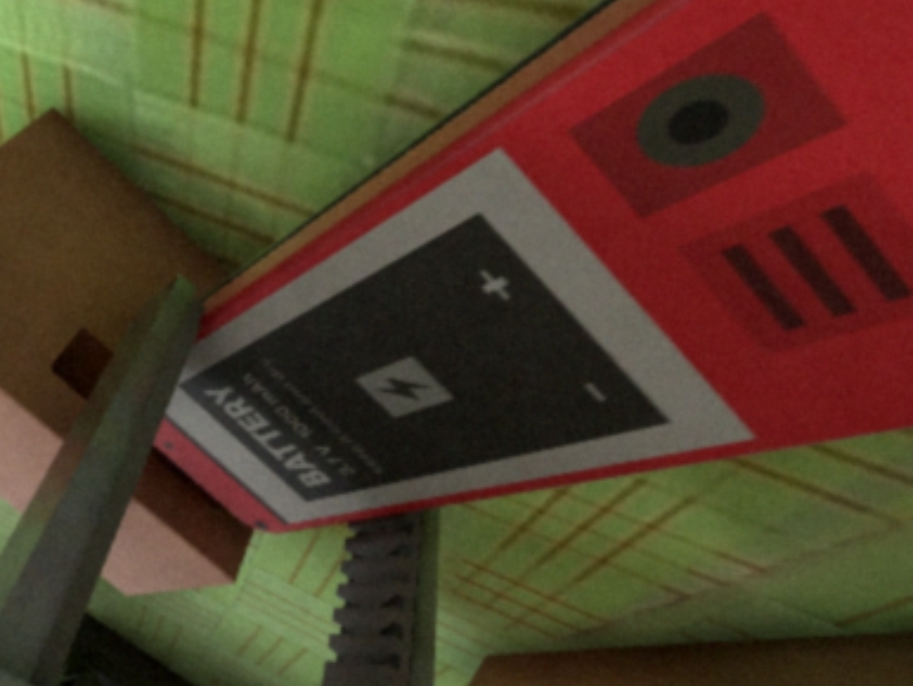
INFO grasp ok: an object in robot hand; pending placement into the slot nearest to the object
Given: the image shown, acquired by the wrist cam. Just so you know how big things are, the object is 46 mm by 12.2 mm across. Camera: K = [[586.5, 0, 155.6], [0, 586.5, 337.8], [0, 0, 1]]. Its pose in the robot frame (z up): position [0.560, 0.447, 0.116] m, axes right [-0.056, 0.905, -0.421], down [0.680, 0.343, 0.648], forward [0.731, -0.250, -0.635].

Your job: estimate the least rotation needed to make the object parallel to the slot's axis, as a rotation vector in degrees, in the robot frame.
[-1, -2, -1]
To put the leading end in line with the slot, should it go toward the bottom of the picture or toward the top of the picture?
Up
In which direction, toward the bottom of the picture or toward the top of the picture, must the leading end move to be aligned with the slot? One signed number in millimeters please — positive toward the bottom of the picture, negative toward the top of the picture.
-8.2
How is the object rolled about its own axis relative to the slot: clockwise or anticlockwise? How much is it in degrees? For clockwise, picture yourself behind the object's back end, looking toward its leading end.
Clockwise, 1°
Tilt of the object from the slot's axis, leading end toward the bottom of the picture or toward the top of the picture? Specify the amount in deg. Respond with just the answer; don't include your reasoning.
0°
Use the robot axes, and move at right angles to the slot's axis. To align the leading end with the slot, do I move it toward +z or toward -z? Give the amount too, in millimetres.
0.0 mm
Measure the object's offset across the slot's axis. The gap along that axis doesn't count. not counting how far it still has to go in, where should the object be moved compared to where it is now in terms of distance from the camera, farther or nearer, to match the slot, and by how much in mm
nearer, 4.8 mm
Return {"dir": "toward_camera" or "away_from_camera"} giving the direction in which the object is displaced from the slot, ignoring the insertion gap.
{"dir": "away_from_camera"}
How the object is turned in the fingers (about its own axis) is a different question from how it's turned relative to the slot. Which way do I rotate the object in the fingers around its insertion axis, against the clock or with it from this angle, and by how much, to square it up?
Against the clock, 9°
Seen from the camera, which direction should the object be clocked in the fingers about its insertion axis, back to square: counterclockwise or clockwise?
counterclockwise
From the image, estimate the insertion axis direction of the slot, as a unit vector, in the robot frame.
[0.84, -0.54, 0.00]
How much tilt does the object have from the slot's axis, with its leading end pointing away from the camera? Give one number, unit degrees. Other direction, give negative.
+2
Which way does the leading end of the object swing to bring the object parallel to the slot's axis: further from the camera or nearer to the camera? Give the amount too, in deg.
Nearer, 2°
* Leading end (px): [191, 446]
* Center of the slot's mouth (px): [152, 420]
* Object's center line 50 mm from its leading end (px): [390, 365]
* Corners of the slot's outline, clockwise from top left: [82, 325], [241, 465], [221, 515], [48, 368]
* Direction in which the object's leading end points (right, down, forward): [-0.51, 0.37, 0.78]
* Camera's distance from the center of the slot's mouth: 12.2 cm
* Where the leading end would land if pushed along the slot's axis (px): [185, 449]
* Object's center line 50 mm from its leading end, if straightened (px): [396, 360]
